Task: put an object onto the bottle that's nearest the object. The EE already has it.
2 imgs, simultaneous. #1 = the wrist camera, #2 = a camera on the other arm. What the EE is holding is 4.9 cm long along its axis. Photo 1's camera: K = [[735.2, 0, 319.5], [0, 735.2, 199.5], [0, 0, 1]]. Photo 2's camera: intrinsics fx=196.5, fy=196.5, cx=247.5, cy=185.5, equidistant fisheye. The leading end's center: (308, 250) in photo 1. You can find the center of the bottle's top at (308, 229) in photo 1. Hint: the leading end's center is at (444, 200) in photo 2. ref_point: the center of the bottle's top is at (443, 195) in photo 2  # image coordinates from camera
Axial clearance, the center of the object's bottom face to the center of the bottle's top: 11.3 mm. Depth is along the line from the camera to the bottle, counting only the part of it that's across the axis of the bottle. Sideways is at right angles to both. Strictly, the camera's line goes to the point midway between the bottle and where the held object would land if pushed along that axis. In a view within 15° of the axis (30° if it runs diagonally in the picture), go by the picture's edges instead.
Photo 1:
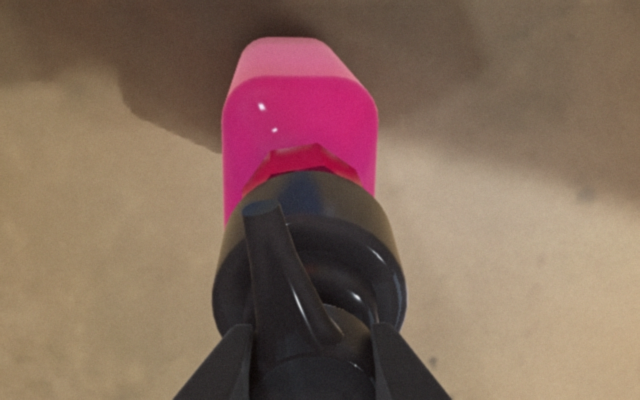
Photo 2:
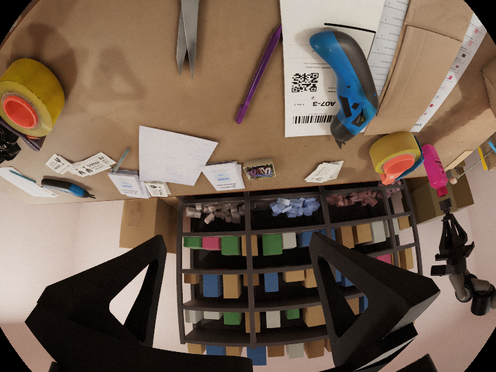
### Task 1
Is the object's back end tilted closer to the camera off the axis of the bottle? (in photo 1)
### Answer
no

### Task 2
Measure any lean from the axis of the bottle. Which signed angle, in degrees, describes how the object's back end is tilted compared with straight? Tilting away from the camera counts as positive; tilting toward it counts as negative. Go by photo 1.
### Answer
+4°

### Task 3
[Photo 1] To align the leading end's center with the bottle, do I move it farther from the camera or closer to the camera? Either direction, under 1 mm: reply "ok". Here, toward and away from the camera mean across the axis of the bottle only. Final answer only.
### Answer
ok
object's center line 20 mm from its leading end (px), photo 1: (310, 302)
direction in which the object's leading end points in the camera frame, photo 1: [-0.03, -0.40, 0.92]
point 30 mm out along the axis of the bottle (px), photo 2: (446, 207)
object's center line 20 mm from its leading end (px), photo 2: (446, 208)
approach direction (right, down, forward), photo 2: [-0.04, -0.93, 0.38]
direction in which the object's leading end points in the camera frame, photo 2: [-0.12, -0.94, 0.32]
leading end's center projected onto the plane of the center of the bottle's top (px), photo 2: (443, 195)
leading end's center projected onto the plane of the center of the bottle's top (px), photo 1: (305, 230)

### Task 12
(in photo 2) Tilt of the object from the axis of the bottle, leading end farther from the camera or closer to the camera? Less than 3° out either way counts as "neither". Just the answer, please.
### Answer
closer

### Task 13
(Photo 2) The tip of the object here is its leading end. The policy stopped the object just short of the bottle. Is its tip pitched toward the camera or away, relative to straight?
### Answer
Its tip is pitched toward the camera.
